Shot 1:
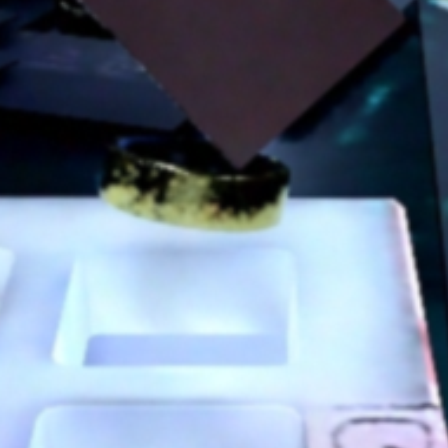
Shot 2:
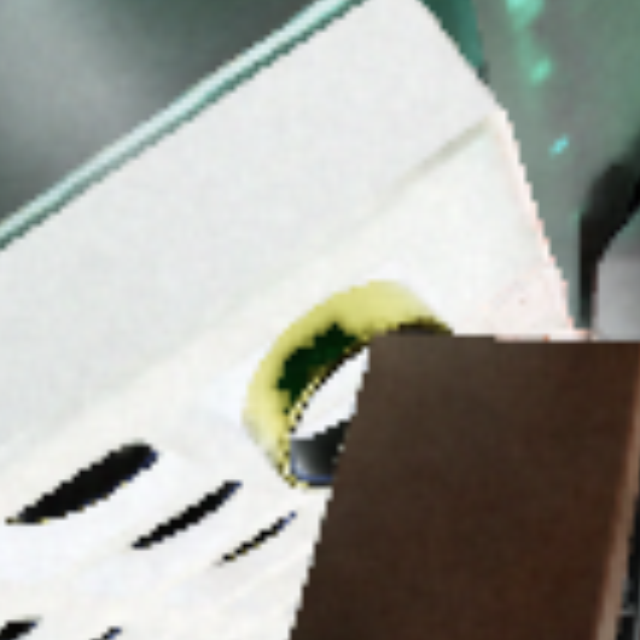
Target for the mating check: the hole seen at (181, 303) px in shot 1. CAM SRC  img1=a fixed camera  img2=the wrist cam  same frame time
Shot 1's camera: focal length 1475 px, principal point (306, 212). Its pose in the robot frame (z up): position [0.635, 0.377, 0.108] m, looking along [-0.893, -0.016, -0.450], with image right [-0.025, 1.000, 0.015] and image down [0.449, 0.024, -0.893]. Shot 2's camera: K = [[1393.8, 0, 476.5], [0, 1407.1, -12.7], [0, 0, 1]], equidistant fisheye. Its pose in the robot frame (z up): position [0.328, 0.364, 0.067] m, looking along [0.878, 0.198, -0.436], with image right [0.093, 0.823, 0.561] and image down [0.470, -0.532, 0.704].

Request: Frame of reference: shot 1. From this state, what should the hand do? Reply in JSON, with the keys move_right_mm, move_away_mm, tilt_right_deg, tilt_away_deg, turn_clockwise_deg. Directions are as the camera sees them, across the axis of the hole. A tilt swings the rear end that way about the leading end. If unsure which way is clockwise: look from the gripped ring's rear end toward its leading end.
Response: {"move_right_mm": -1.5, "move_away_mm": -13.5, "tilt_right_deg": -10, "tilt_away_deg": -14, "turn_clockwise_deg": 0}
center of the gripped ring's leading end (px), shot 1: (191, 209)
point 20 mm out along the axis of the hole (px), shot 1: (176, 151)
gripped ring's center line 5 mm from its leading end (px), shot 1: (196, 171)
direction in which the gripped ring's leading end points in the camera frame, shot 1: [-0.16, 0.97, 0.20]
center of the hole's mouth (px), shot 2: (328, 351)
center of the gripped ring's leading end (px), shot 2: (333, 366)
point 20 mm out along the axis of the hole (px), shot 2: (424, 495)
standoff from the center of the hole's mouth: 6 mm
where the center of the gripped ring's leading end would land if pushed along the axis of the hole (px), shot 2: (304, 321)
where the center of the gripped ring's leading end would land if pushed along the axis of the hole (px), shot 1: (191, 250)
